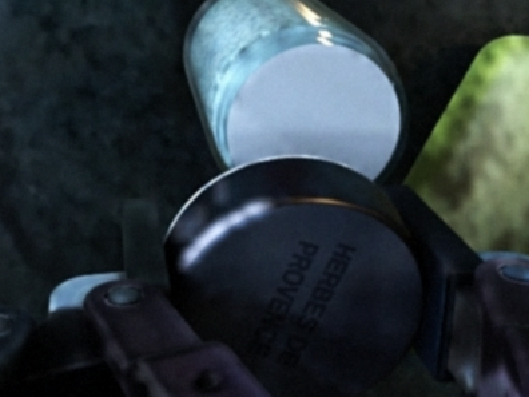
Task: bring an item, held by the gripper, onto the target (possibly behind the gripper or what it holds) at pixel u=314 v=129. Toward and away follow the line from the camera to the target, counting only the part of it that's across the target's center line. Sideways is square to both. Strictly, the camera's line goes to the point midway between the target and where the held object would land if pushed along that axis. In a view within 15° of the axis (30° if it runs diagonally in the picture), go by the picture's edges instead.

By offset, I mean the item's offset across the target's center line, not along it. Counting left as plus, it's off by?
19 mm
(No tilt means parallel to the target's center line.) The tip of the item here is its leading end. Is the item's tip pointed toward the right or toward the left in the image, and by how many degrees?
Toward the right, 3°
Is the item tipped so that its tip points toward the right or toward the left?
Its tip points toward the right.
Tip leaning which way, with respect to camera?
Toward the camera.
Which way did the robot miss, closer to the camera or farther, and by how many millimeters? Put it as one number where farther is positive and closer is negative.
+8 mm
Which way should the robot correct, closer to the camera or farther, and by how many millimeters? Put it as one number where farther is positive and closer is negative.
-8 mm
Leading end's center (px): (281, 266)
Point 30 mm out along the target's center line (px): (352, 178)
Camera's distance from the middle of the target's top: 18.3 cm
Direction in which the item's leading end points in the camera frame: [-0.02, -0.43, 0.90]
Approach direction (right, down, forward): [-0.02, -0.32, 0.95]
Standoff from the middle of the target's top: 31 mm
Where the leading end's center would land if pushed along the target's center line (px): (254, 202)
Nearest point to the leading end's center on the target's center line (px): (354, 180)
